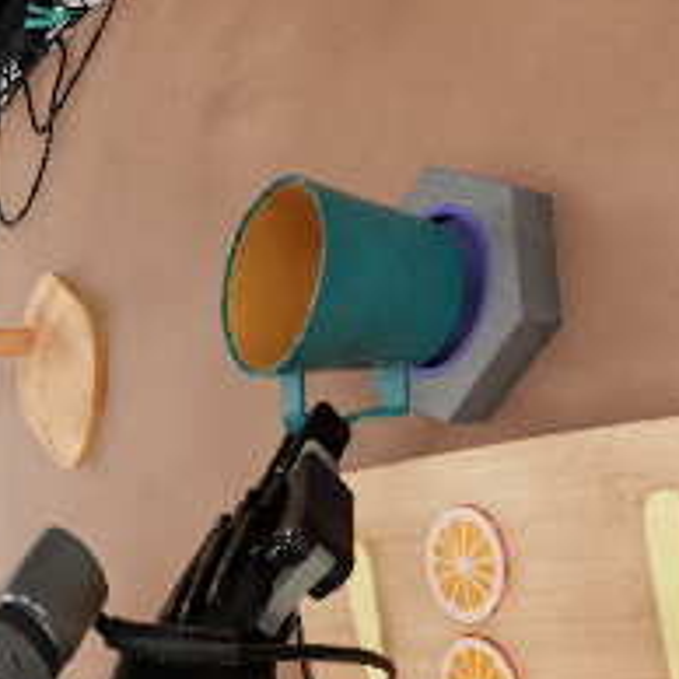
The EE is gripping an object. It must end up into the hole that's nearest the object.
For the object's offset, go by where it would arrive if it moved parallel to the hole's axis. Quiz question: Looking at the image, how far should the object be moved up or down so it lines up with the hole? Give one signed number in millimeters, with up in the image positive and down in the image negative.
+2.5 mm
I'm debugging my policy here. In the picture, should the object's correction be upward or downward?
Upward
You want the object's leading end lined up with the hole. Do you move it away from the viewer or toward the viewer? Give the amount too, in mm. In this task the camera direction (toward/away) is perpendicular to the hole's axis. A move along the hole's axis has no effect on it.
Unclear from this view: probably between 10.0 mm toward and 2.0 mm away. A closer look or another angle would help.
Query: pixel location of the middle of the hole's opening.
(431, 290)
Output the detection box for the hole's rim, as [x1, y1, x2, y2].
[383, 213, 484, 369]
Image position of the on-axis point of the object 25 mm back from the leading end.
(384, 290)
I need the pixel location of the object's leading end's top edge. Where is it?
(434, 224)
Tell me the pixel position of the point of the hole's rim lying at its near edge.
(482, 296)
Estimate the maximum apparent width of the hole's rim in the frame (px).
159
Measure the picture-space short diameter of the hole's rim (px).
97
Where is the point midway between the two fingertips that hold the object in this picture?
(323, 427)
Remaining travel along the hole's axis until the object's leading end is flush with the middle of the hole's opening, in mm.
Hard to tell at this size: roughly 0 to 11 mm. A closer look would help.
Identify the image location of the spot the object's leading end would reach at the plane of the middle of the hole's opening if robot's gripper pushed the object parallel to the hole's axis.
(423, 295)
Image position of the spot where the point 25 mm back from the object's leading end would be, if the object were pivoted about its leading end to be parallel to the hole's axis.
(383, 291)
